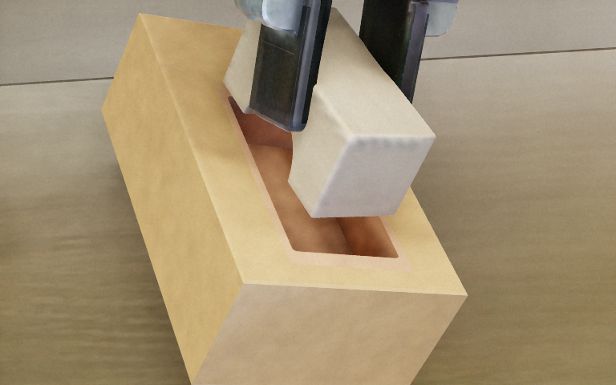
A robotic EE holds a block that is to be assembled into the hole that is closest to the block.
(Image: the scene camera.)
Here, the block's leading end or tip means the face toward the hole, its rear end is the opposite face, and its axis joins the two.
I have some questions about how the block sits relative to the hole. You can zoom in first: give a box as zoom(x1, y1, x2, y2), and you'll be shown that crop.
zoom(160, 30, 470, 340)
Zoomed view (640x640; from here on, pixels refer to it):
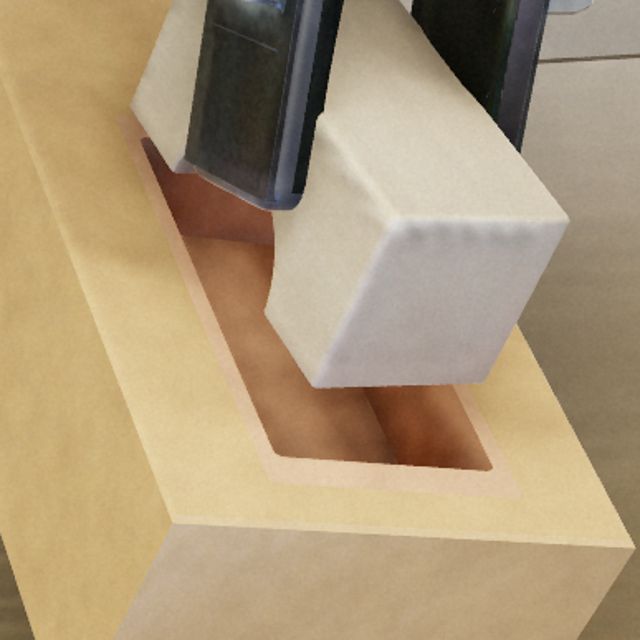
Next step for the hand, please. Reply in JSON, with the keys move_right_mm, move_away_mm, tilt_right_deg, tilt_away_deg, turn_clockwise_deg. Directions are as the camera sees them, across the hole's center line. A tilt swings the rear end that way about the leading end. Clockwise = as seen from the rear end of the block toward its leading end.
{"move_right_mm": 4.7, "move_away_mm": -2.1, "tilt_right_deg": 2, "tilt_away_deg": -1, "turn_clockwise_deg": 8}
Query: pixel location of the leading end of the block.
(301, 242)
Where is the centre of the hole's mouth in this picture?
(310, 298)
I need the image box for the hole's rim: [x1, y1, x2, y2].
[138, 136, 495, 471]
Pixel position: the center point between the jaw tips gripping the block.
(343, 186)
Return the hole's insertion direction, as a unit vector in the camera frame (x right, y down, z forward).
[-0.38, 0.73, 0.57]
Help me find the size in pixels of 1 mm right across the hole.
7.1
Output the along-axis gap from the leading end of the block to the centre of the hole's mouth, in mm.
6.2 mm
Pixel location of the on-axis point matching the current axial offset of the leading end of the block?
(327, 265)
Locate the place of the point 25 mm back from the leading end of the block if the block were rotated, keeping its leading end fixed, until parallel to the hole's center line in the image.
(372, 104)
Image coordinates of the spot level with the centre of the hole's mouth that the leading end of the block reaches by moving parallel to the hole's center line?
(284, 275)
